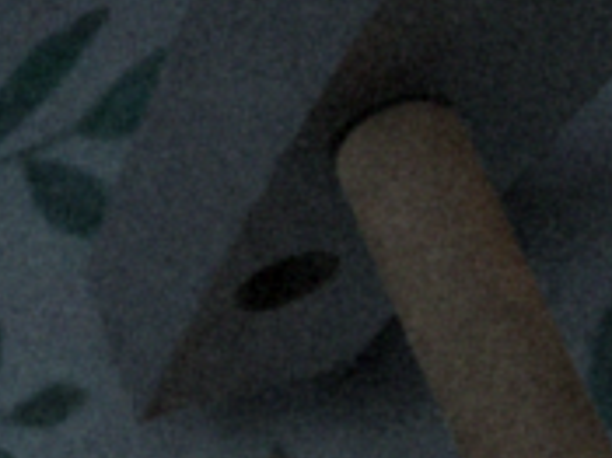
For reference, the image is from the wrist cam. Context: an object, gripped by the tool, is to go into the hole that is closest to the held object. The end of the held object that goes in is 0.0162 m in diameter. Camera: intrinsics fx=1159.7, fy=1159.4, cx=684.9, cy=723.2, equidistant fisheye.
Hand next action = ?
Move the object 4.9 mm away from the camera. Then guide it straight in.
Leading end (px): (387, 123)
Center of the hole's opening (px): (389, 133)
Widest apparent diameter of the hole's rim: 141 px
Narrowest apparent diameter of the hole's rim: 62 px
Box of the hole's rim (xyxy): [323, 92, 454, 172]
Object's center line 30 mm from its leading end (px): (480, 327)
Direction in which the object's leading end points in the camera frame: [-0.42, -0.91, -0.07]
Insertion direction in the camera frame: [-0.41, -0.91, -0.09]
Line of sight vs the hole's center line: 63 degrees
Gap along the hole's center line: 1.1 mm
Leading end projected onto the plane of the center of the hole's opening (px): (384, 116)
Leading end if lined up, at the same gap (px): (392, 140)
